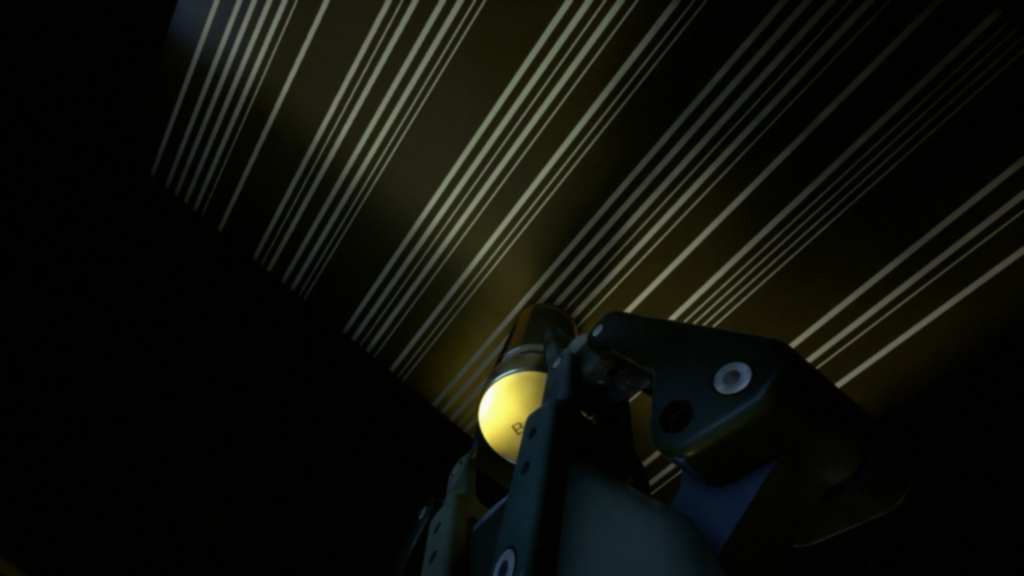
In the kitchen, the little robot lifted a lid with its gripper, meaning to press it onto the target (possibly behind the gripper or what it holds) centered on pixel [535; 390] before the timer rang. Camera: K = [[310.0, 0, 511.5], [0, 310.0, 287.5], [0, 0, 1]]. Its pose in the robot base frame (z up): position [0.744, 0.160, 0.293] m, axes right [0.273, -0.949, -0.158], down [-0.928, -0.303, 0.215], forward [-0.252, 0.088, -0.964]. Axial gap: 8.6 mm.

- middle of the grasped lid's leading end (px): (533, 400)
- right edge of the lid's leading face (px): (584, 408)
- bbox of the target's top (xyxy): [490, 346, 583, 431]
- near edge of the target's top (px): (542, 347)
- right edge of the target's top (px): (583, 400)
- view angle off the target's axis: 31 degrees
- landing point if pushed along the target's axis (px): (534, 389)
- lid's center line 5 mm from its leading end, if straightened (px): (531, 407)
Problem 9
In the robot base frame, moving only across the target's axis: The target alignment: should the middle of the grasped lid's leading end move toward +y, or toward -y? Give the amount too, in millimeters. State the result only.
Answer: -y, 0.6 mm
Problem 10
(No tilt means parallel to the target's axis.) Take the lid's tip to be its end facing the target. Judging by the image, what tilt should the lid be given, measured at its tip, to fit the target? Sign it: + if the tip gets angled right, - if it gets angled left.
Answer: 4°
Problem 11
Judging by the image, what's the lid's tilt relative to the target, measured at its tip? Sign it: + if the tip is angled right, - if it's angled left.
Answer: -4°
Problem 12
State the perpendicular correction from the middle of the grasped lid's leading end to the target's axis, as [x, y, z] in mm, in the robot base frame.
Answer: [-0.2, -0.6, 0.0]
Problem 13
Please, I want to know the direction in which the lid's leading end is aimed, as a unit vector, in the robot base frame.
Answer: [-0.02, 0.07, -1.00]
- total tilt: 4 degrees
